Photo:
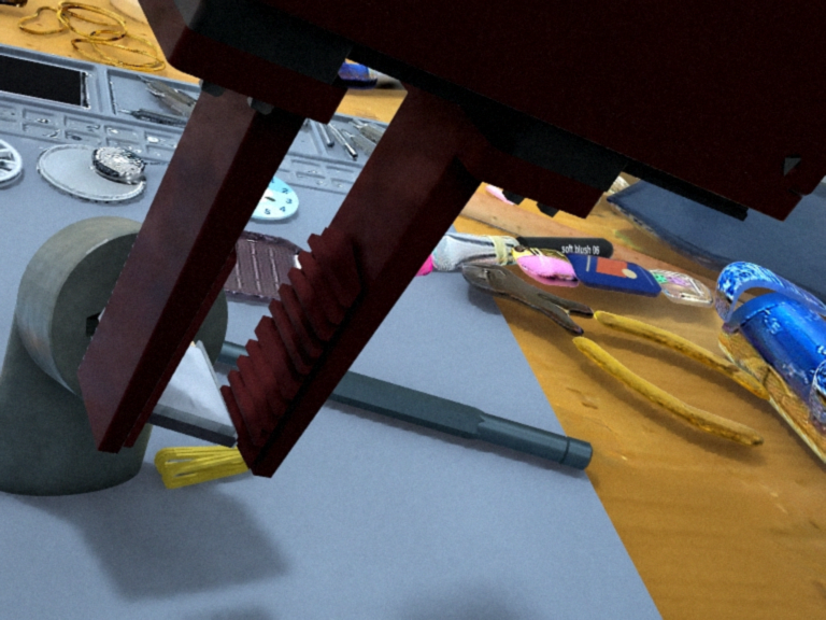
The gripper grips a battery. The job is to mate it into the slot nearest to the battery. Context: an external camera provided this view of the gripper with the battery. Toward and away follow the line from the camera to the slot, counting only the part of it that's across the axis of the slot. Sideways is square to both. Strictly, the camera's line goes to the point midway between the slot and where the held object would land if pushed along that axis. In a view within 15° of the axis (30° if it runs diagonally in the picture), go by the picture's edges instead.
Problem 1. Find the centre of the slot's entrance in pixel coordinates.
[143, 324]

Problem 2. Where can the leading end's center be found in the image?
[151, 329]

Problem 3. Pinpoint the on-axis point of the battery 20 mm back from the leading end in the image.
[174, 391]

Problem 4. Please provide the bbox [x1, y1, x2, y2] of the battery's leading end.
[97, 305, 202, 351]

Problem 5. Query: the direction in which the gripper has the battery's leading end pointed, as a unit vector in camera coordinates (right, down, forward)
[-0.38, -0.59, 0.71]

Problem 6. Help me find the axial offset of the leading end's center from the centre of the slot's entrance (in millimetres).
8

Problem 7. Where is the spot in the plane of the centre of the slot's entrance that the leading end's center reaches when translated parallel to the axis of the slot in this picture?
[136, 321]

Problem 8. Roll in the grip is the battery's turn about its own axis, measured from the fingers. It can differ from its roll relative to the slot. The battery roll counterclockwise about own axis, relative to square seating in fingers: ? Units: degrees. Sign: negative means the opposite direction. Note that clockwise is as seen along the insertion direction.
-8

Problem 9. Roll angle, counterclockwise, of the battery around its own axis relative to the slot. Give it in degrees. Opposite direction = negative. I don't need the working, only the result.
-21

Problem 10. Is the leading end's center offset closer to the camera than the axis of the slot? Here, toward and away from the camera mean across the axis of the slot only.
Yes
